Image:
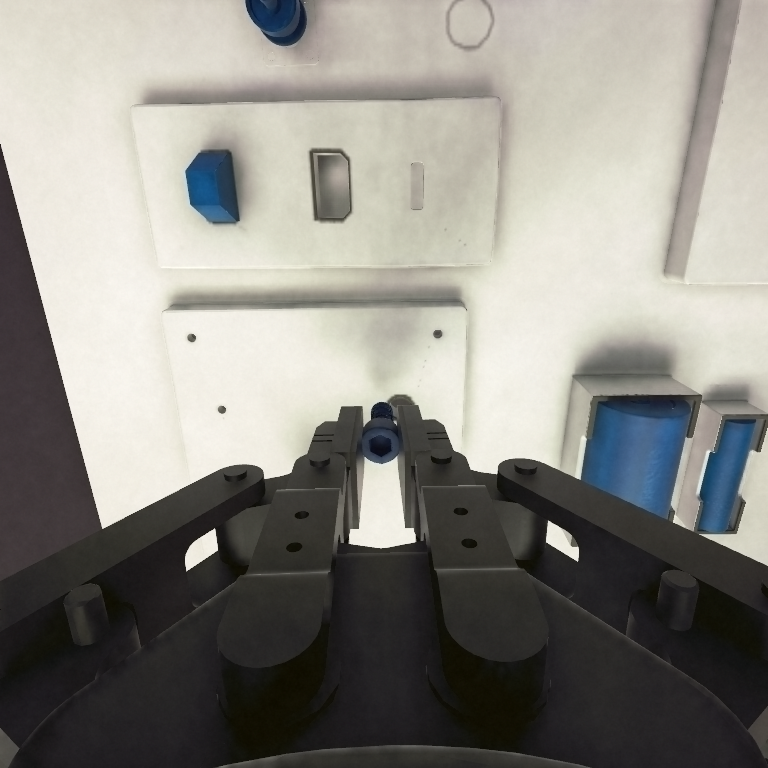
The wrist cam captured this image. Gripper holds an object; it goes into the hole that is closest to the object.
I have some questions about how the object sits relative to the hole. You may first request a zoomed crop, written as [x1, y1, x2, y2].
[320, 360, 430, 470]
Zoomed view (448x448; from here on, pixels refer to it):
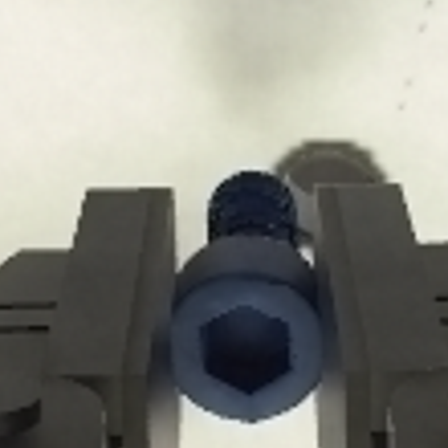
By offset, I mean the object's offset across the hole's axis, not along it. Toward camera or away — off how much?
3.8 mm toward the camera.
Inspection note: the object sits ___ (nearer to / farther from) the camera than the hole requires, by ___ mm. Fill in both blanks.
Nearer to, 3.8 mm
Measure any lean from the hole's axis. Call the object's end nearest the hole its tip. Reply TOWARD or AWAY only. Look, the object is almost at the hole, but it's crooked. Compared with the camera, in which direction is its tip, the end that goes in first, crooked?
AWAY
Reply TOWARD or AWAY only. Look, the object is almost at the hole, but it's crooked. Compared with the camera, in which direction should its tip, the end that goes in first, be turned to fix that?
TOWARD
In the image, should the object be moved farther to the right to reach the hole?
Yes
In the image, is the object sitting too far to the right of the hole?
No
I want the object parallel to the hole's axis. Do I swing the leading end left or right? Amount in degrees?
0 degrees
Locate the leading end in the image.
(252, 209)
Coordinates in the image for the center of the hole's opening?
(329, 197)
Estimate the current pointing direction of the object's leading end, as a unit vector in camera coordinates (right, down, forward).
[0.01, -0.32, 0.95]
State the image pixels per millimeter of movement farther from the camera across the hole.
9.7
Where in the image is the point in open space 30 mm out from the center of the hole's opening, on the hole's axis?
(336, 348)
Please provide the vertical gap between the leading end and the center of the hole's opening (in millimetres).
11.4 mm
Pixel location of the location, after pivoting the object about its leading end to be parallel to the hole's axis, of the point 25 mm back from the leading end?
(246, 343)
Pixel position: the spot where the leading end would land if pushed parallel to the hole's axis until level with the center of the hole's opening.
(254, 159)
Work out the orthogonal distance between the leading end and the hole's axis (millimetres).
8.1 mm
